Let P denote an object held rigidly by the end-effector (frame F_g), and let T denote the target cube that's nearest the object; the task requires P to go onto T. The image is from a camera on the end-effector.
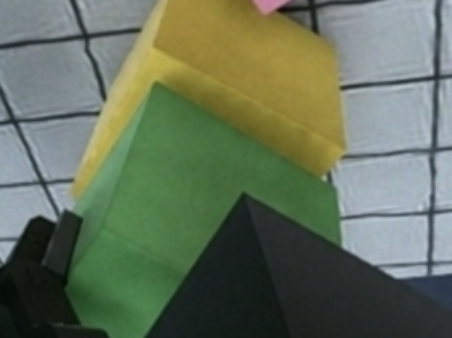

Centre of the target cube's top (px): [200, 175]
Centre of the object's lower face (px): [193, 205]
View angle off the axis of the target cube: 41 degrees
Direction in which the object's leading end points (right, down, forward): [0.09, -0.58, 0.81]
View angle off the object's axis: 38 degrees
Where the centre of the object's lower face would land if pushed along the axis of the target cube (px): [195, 197]
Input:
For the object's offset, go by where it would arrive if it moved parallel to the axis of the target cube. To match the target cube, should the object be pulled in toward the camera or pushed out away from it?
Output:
Pulled in
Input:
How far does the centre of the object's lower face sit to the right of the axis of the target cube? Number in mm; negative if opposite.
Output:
-0.4
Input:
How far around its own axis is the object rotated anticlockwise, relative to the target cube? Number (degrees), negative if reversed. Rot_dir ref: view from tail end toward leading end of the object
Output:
-2
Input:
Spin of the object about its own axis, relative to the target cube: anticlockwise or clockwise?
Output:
Clockwise
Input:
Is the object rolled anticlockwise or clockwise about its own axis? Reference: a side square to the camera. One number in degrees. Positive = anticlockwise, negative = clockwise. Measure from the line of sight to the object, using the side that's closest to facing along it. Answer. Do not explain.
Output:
-22
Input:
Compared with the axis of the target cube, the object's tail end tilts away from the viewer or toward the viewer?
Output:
Toward
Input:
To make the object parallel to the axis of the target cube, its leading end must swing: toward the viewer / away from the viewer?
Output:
Toward
